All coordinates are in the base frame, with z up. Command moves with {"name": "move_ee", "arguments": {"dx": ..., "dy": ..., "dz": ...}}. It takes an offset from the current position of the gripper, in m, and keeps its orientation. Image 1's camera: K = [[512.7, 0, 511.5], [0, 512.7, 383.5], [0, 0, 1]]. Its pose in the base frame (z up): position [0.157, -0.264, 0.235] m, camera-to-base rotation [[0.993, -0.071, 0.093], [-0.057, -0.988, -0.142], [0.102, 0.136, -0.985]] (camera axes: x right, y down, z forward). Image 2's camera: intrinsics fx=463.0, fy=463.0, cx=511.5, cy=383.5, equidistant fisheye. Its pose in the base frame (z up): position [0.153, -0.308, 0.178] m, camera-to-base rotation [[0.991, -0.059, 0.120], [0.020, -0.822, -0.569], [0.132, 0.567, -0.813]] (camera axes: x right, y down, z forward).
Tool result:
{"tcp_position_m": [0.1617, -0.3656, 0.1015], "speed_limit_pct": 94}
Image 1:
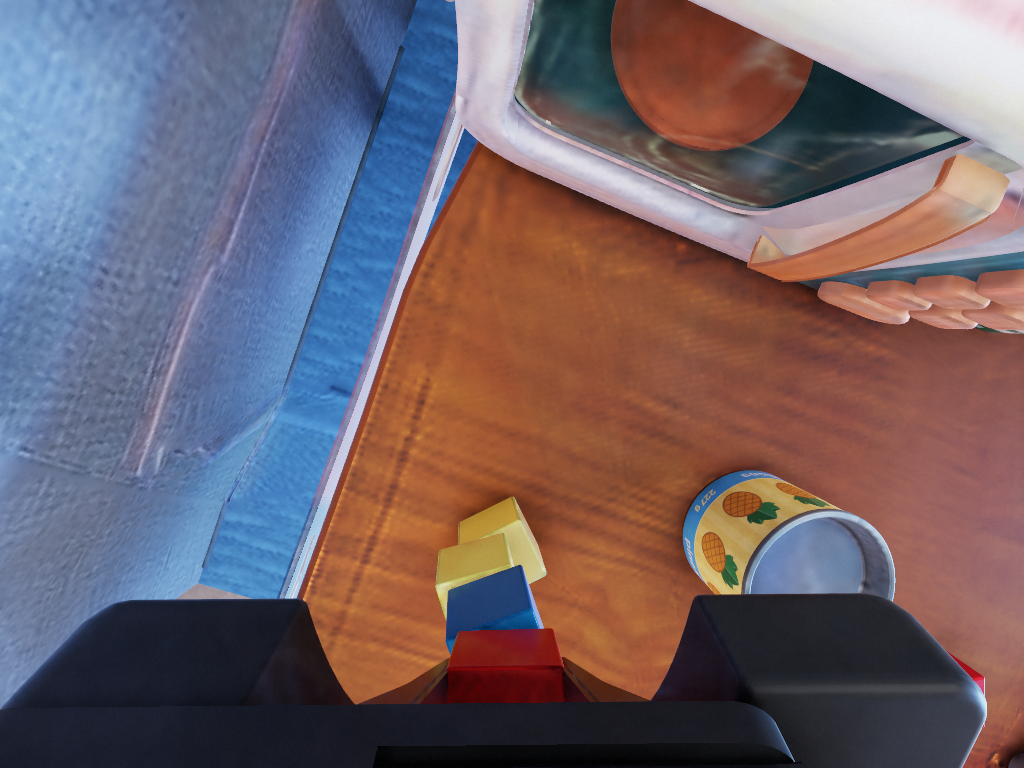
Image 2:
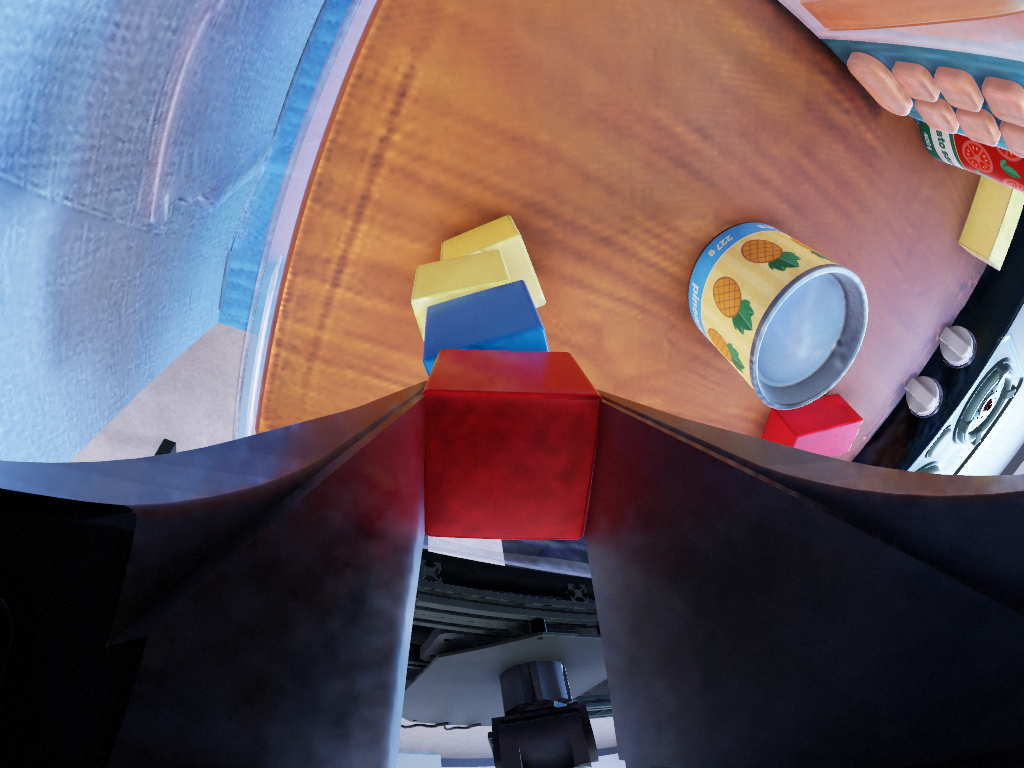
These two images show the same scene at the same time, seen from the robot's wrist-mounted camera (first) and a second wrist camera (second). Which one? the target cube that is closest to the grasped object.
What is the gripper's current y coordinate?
-0.3656 m
